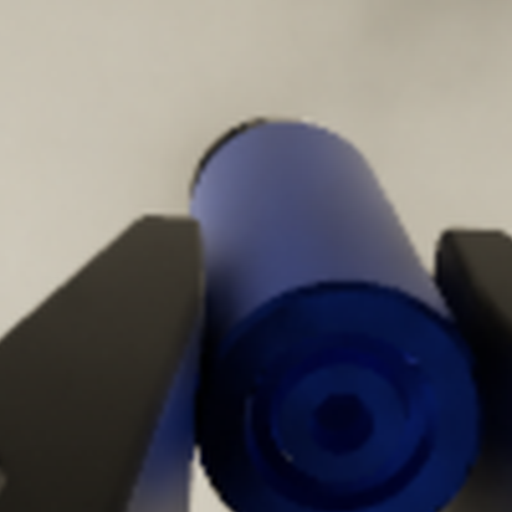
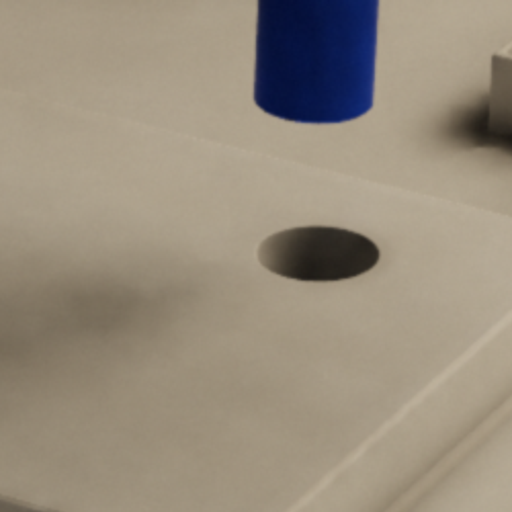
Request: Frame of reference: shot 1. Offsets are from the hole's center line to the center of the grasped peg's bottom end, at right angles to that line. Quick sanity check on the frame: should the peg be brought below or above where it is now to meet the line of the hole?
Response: Below
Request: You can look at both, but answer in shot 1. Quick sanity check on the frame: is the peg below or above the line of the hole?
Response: Above
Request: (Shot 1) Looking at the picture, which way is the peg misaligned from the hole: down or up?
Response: Up
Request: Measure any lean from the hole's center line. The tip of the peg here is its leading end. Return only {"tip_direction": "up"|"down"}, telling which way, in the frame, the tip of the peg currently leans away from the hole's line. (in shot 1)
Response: {"tip_direction": "up"}
